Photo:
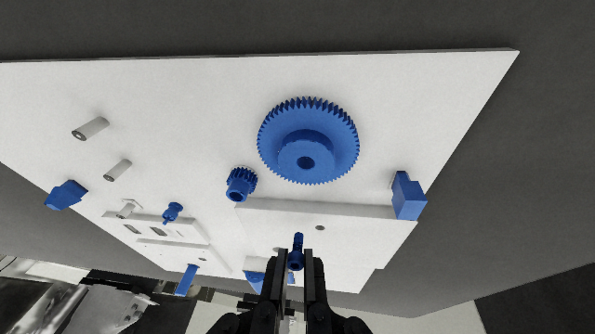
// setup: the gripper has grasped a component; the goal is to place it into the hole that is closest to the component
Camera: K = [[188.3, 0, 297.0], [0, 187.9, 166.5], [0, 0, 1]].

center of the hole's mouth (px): x=320, y=228
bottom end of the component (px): x=299, y=234
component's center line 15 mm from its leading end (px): x=297, y=250
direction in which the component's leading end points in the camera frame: [0.10, -0.47, 0.87]
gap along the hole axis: 11 mm
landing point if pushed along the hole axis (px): x=300, y=223
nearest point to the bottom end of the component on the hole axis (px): x=319, y=239
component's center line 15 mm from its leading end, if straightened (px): x=297, y=252
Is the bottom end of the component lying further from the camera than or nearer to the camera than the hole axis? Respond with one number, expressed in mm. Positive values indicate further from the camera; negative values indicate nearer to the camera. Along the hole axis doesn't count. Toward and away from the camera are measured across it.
-4
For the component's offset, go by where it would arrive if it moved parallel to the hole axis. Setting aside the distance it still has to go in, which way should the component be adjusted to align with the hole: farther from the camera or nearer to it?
Farther
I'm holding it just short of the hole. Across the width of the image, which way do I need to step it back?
To the right.
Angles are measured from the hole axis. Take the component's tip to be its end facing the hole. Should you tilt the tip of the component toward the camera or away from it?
toward
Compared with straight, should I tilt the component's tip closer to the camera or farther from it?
Closer to the camera.
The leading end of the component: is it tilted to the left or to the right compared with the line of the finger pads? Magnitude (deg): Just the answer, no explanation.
4° right
